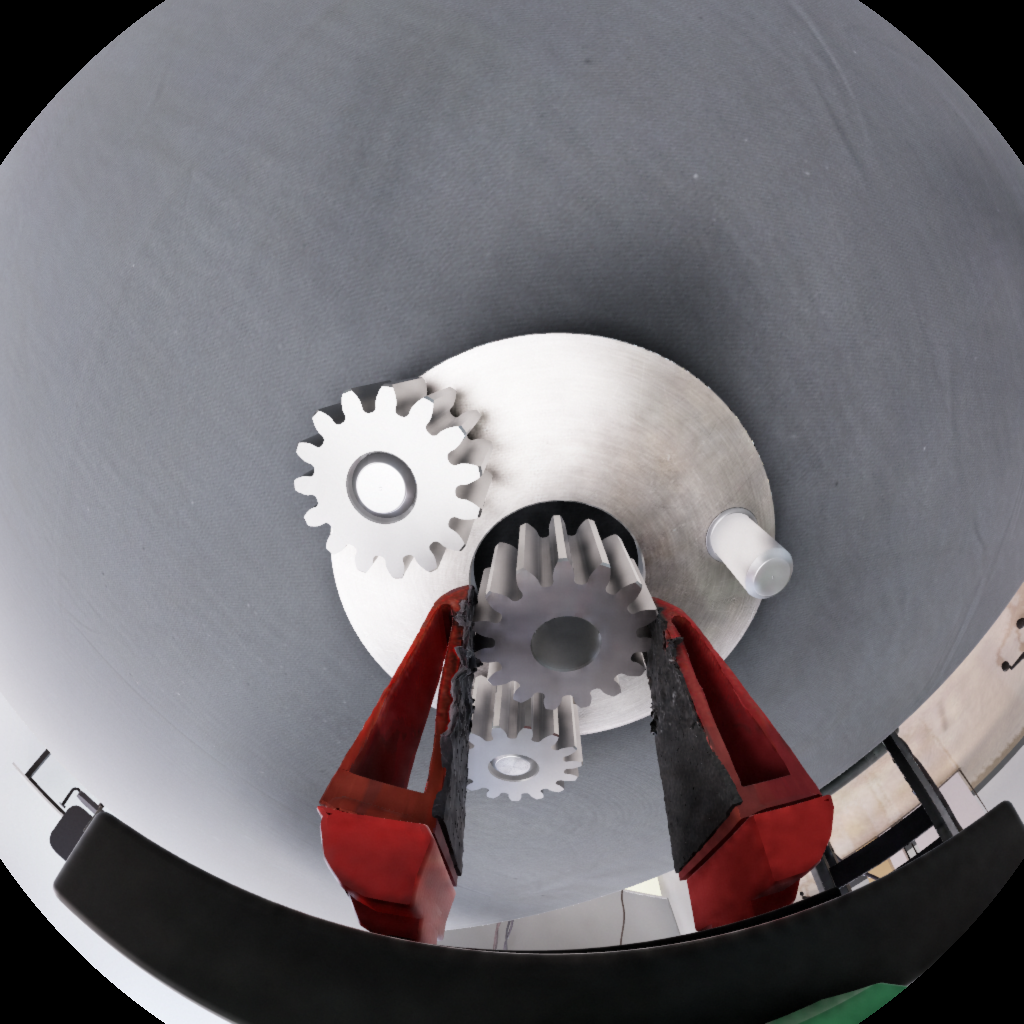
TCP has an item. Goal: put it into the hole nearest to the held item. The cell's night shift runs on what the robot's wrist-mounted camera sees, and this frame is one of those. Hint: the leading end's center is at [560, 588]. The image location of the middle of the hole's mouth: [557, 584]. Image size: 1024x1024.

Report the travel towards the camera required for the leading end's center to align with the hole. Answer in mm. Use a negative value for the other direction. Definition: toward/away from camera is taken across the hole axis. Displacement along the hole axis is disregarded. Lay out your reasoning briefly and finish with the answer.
Leading end at [560, 588], hole at [557, 584]
Gap along the axis ≈ 6.6 mm
Pushed straight in, it lands at [559, 576]
Its miss has a component of 8.1 px towards the camera
Scale that way ≈ 3.01 px/mm
Offset = 8.1 / 3.01 = 2.7 mm
Final answer: -2.7
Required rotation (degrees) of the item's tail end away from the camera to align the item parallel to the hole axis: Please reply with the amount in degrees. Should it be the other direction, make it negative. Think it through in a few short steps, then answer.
Leading end at [560, 588]
20 mm back along its center line: [564, 631]
If it were straight, that would be at [565, 632]
The difference has a component of 1.1 px towards the camera
At about 3.42 px/mm, that's 1.1 / 3.42 = 0.3 mm
Its tail end leans asin(0.3 / 20) = 1° that way, so its leading end points away from the camera
Final answer: 1
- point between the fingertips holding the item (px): [563, 616]
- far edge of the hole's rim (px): [564, 652]
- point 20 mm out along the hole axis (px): [561, 625]
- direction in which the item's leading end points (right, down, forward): [0.05, -0.34, 0.94]
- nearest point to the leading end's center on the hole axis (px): [559, 596]
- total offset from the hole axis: 2.8 mm
